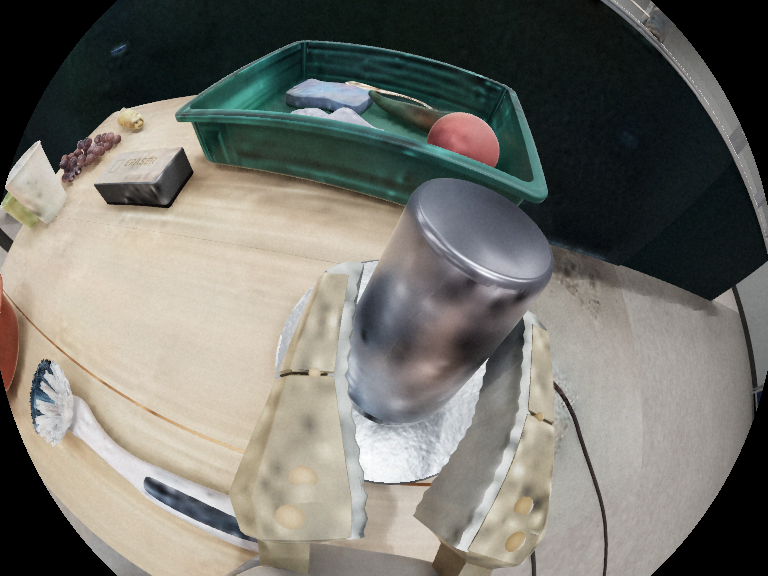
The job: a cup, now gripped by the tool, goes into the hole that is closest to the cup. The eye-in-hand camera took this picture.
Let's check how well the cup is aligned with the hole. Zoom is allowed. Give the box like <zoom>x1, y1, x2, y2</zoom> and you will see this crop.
<zoom>210, 150, 590, 530</zoom>
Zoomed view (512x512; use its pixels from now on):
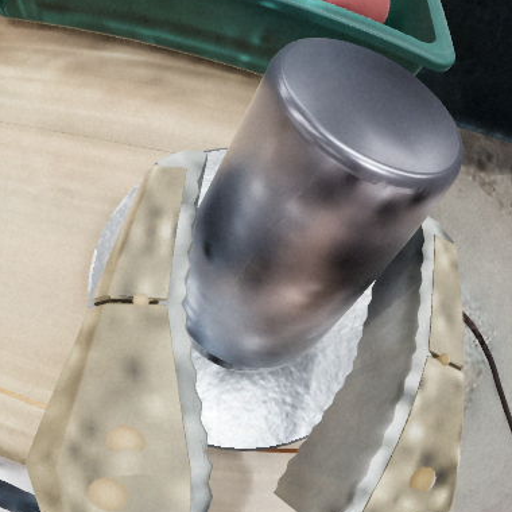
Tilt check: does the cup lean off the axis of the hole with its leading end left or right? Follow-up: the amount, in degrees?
Left, 4°
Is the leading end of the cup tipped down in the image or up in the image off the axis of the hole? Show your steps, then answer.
Leading end at [255, 283]
50 mm back along its center line: [296, 223]
If it were straight, that would be at [288, 253]
The difference has a component of 31.2 px up in the image
At about 3.06 px/mm, that's 31.2 / 3.06 = 10.2 mm
Its back end leans asin(10.2 / 50) = 12° that way, so its leading end points down in the image
Final answer: Down
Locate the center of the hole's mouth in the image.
[253, 289]
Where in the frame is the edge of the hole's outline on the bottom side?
[254, 372]
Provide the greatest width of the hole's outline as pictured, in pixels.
164 px
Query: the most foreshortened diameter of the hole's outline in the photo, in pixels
158 px
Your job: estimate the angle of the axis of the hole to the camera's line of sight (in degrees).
15°
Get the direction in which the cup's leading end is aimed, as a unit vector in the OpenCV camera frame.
[-0.21, 0.60, 0.77]
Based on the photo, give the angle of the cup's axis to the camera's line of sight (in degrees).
27°
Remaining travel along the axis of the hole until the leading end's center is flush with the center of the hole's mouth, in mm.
Unclear when looking along the axis: roughly 0 to 14 mm. A look from the side would help.
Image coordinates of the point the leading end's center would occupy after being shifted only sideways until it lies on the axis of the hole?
[257, 286]
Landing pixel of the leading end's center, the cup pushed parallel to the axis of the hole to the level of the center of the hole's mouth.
[252, 286]
